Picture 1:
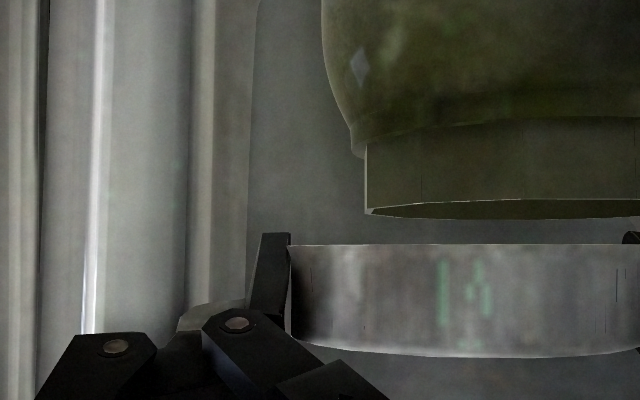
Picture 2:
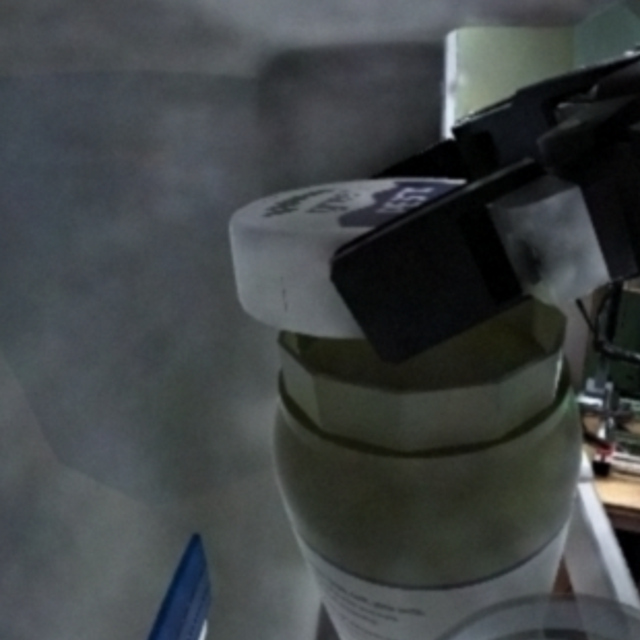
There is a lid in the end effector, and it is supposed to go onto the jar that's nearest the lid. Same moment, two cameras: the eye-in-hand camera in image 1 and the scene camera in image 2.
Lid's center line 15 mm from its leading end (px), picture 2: (384, 212)
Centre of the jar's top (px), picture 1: (527, 213)
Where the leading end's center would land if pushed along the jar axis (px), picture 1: (459, 214)
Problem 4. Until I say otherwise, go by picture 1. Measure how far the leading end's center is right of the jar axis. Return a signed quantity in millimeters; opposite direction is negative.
-14.0
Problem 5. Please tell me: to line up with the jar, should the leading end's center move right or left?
Right
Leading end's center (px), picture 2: (387, 271)
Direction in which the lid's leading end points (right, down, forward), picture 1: [0.00, -1.00, 0.07]
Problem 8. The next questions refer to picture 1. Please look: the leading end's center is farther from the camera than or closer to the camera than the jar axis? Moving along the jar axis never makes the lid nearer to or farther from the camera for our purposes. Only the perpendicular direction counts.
Farther
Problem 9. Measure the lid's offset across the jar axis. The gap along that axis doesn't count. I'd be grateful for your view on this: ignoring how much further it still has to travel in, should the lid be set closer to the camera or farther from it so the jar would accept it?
closer
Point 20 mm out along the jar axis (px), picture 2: (419, 228)
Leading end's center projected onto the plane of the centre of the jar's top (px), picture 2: (388, 294)
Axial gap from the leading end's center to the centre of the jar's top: 6.4 mm
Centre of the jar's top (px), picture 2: (421, 311)
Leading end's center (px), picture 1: (459, 244)
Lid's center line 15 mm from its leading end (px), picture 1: (460, 314)
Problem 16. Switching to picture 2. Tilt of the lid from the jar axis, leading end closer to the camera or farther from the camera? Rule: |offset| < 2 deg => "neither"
neither
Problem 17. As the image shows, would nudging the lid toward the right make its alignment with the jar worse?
No
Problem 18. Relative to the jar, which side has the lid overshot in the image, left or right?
Left
